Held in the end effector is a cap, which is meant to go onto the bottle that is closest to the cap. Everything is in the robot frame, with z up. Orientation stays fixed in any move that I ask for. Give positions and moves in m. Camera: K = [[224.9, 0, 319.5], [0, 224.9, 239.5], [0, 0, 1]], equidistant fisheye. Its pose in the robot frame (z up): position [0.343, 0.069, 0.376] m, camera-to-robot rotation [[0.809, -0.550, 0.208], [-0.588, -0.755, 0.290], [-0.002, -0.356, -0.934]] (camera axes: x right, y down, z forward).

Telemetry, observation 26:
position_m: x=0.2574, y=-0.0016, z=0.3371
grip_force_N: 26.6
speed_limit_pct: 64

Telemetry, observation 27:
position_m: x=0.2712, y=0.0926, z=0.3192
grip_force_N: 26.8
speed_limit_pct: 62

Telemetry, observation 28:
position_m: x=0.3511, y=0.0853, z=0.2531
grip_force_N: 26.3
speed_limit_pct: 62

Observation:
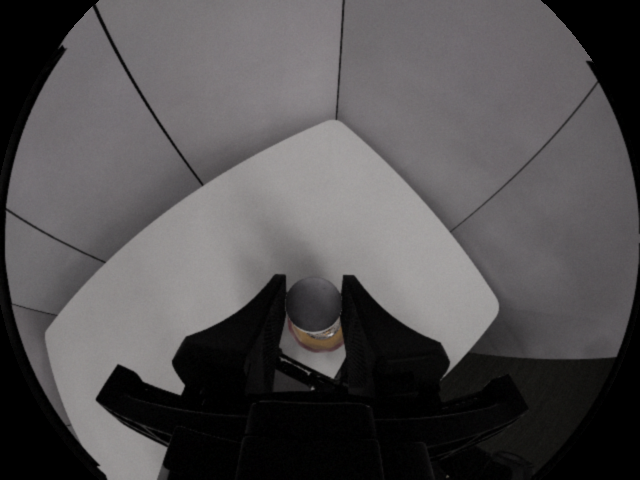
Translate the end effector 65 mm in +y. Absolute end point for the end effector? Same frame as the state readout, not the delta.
x=0.3511, y=0.1503, z=0.2531
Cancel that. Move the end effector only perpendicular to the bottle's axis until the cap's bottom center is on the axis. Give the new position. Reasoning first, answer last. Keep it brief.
Now at x=0.3511, y=0.0853, z=0.2531
Move by x=0.0001, y=-0.0074, z=0.0000
x: 0.3511 + 0.0001 = 0.3512
y: 0.0853 - 0.0074 = 0.0779
z: 0.2531 + 0.0000 = 0.2531
=> x=0.3512, y=0.0779, z=0.2531
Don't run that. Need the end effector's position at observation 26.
x=0.2574, y=-0.0016, z=0.3371
